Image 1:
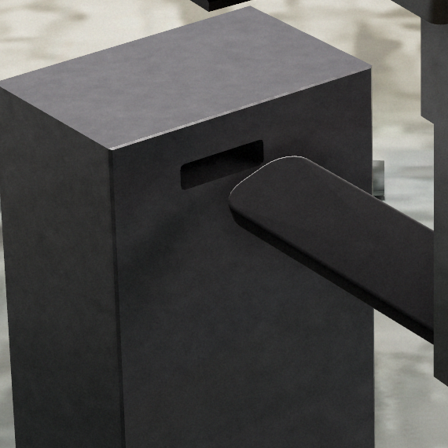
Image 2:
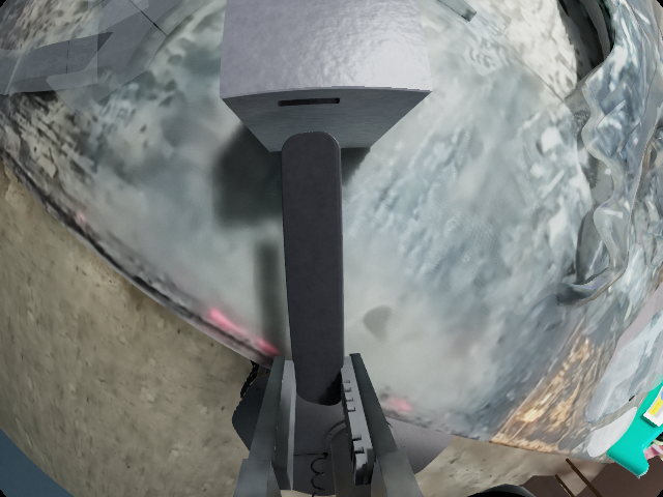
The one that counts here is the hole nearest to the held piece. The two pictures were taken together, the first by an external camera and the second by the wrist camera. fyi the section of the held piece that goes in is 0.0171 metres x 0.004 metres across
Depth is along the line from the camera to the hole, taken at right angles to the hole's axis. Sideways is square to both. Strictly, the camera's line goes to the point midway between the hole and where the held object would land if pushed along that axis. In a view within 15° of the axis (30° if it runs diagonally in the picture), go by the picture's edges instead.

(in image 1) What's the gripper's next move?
Turn the held piece 19° clockwise, as seen from its back end. Then guide it straight in.
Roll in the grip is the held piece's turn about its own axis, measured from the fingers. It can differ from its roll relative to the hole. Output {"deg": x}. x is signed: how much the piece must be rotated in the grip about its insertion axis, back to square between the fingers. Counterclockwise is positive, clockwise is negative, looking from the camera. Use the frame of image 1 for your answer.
{"deg": -20}
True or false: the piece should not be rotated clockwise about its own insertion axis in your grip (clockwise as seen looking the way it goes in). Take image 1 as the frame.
False
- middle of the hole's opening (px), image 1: (222, 164)
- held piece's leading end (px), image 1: (254, 181)
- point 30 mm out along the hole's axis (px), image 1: (325, 222)
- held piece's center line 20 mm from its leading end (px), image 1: (321, 221)
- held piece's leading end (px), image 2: (309, 132)
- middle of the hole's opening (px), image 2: (308, 101)
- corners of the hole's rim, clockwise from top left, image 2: (276, 101), (340, 97), (339, 103), (278, 106)
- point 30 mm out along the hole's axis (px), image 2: (313, 203)
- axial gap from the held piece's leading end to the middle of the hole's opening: 9.7 mm
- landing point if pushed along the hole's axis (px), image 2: (308, 101)
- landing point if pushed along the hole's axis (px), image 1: (222, 163)
